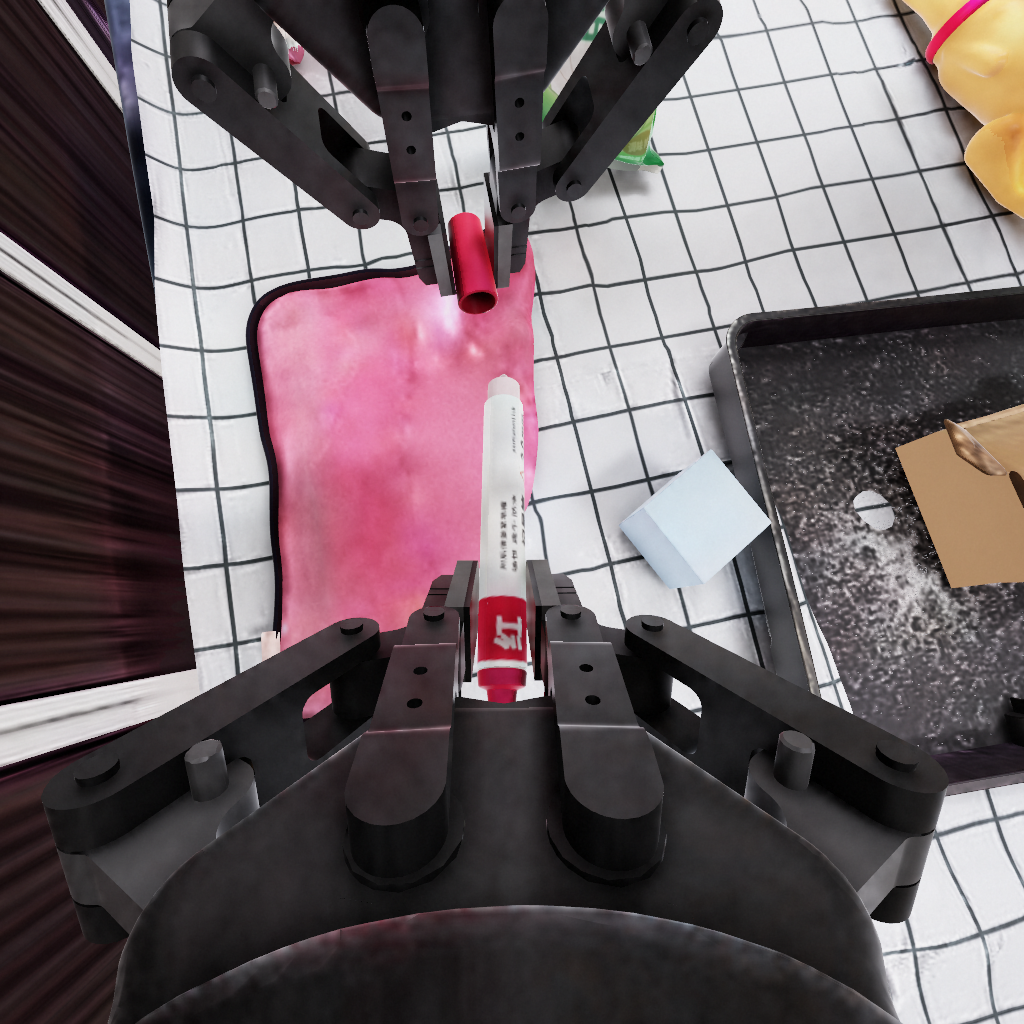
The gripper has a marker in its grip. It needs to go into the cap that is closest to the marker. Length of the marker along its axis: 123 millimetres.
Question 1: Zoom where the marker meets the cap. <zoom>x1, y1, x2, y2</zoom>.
<zoom>340, 230, 620, 510</zoom>
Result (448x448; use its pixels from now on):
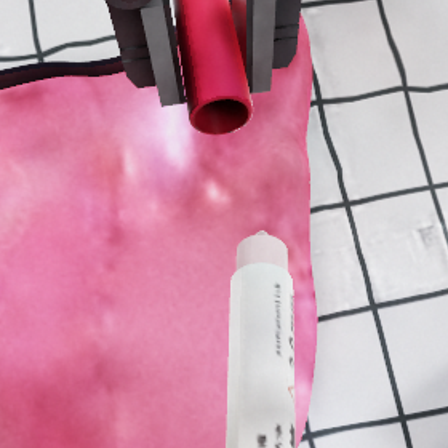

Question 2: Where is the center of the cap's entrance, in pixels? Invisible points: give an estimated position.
(221, 116)

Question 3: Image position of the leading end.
(262, 232)

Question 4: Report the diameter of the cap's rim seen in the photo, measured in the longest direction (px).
55 px

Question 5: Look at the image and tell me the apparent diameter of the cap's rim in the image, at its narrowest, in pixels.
33 px

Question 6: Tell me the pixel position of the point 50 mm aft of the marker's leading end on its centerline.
(261, 407)

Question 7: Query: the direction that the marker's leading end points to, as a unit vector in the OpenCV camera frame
[0.00, -0.90, 0.43]

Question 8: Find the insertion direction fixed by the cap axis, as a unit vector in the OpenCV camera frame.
[-0.18, -0.97, 0.17]

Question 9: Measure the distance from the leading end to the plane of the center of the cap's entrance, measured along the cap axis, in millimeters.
30 mm

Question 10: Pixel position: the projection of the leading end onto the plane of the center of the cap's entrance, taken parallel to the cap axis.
(241, 125)

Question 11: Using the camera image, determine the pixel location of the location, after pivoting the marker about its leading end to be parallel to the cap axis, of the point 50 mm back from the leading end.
(298, 424)

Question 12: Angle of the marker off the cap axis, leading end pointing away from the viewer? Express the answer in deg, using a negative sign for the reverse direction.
16.5

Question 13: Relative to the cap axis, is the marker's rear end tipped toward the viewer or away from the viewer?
Toward

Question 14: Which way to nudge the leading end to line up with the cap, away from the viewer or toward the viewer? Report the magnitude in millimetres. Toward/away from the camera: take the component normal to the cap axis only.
Toward, 5 mm

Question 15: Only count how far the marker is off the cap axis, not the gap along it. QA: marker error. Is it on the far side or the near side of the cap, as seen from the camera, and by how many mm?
Far side, 5 mm

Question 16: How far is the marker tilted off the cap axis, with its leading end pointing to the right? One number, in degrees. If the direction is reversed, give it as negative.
8.7
